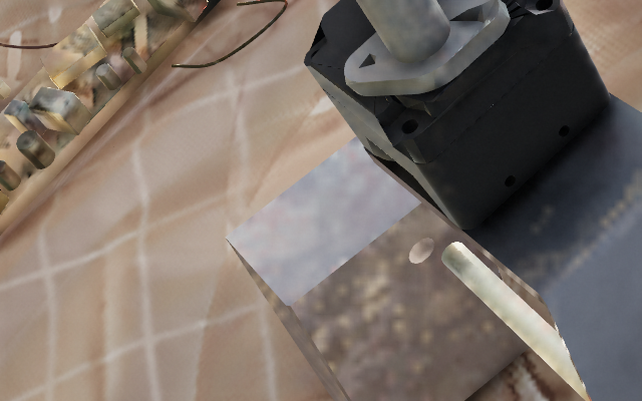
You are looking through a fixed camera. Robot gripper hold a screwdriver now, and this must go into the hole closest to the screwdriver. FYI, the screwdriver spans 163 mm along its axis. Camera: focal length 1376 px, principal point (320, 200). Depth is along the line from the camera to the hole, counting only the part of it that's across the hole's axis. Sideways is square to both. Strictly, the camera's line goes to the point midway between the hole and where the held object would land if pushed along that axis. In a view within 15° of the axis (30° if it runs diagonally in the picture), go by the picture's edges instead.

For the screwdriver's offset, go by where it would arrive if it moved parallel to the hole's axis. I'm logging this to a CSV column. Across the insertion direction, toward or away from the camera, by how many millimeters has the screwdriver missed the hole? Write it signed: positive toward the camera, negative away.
3.4

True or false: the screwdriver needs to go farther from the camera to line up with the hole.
True

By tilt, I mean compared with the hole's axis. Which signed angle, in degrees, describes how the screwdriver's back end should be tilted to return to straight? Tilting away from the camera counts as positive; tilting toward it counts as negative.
+2°

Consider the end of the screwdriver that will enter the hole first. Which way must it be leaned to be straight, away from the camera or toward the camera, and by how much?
Toward the camera, 2°

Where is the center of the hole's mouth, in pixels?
(421, 250)

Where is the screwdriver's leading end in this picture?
(452, 253)

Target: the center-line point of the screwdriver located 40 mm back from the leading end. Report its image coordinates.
(564, 351)

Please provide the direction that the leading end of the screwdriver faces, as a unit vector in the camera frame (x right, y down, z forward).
[-0.52, -0.48, 0.71]

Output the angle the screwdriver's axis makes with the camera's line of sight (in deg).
50°

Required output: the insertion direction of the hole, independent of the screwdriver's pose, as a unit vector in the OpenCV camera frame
[-0.52, -0.51, 0.68]

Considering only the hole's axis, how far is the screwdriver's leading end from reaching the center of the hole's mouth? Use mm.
9.7 mm

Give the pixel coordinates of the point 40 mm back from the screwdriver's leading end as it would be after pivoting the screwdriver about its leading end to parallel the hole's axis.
(564, 356)

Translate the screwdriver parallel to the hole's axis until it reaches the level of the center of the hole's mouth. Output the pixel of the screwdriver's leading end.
(427, 230)
